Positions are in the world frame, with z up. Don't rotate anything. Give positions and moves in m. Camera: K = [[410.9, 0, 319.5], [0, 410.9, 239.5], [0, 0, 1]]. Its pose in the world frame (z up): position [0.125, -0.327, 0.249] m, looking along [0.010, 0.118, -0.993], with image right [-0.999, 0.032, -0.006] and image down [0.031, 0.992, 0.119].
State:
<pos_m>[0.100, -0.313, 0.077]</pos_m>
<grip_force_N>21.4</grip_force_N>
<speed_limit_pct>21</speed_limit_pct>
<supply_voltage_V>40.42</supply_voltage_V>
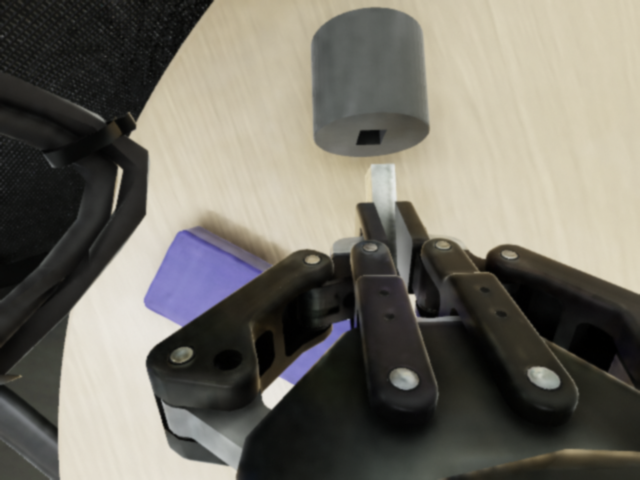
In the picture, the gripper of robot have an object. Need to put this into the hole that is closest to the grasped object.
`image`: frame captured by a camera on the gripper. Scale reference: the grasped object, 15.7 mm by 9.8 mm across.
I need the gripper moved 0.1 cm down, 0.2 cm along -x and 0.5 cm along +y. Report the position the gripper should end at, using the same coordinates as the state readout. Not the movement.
[0.098, -0.308, 0.076]
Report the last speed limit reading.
21%
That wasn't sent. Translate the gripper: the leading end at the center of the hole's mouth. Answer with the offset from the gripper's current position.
[0.002, -0.015, -0.013]
